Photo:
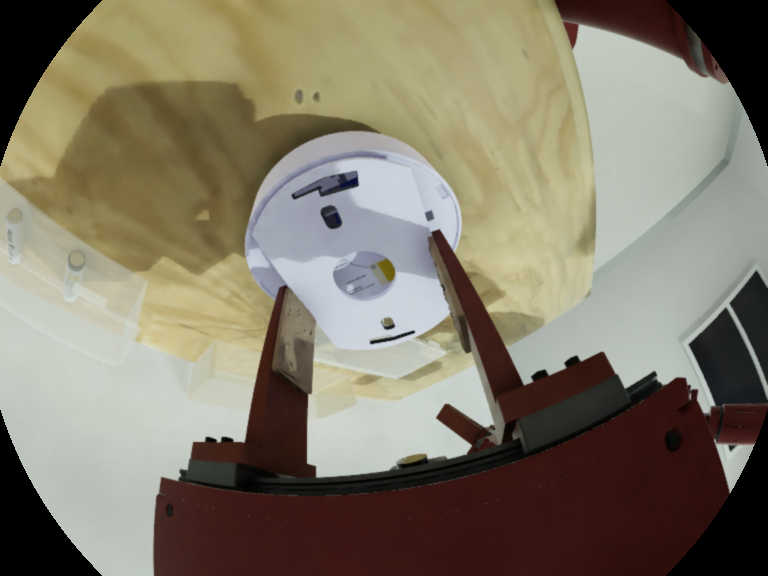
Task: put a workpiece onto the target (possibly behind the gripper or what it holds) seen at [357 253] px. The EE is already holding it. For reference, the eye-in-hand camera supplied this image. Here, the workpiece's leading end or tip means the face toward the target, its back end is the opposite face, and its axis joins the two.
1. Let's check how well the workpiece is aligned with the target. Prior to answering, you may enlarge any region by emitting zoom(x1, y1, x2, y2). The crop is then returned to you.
zoom(100, 90, 500, 490)
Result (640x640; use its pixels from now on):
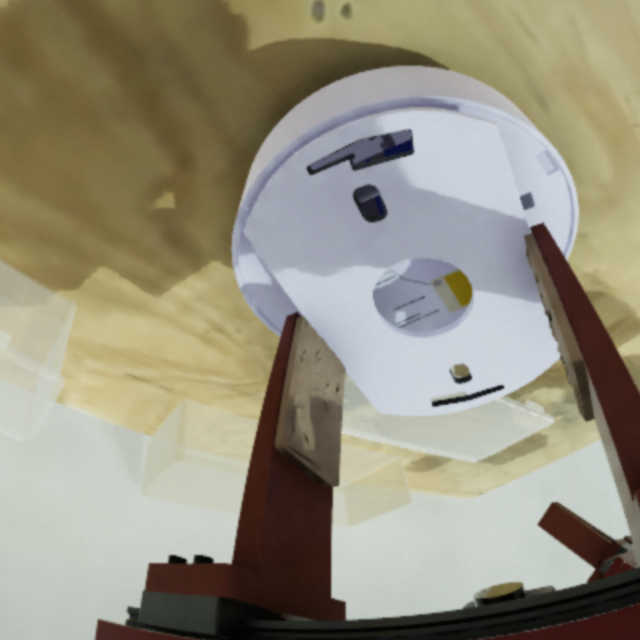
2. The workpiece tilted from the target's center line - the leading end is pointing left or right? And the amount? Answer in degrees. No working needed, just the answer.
Right, 7°
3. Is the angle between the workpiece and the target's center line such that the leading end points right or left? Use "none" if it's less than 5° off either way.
Right
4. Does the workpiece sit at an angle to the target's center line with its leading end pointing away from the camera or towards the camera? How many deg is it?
Away, 11°
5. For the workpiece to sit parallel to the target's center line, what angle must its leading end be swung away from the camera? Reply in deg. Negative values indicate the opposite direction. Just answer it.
-11
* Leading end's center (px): (421, 296)
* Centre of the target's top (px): (412, 261)
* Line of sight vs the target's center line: 45°
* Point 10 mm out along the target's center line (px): (418, 287)
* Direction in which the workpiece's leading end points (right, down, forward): [-0.08, -0.66, 0.75]
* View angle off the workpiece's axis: 39°
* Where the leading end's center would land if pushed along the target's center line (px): (412, 258)
